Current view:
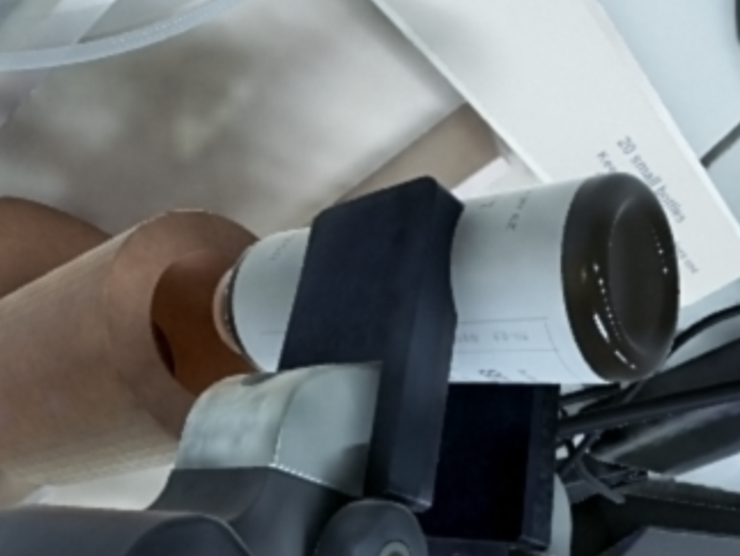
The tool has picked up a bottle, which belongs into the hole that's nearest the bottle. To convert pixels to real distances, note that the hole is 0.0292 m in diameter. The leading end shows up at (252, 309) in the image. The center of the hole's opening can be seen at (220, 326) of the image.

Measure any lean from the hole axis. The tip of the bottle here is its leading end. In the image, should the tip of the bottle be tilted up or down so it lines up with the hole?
down
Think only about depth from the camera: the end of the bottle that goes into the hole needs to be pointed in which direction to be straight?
Toward the camera
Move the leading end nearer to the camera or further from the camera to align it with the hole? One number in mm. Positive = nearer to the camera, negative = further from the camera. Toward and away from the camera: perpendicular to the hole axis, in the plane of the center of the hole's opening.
-3.3
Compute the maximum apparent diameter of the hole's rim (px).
159
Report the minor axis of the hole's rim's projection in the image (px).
124
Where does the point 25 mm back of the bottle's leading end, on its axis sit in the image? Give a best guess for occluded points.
(356, 300)
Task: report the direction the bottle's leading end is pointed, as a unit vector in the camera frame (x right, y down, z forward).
[-0.77, 0.05, 0.64]
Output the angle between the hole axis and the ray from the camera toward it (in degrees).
41
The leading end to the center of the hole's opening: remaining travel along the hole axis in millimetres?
13.1 mm
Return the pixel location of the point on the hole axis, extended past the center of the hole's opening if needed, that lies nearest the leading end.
(267, 309)
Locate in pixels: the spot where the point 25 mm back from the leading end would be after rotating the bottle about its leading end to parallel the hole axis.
(361, 269)
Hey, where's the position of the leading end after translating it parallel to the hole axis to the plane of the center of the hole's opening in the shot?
(205, 327)
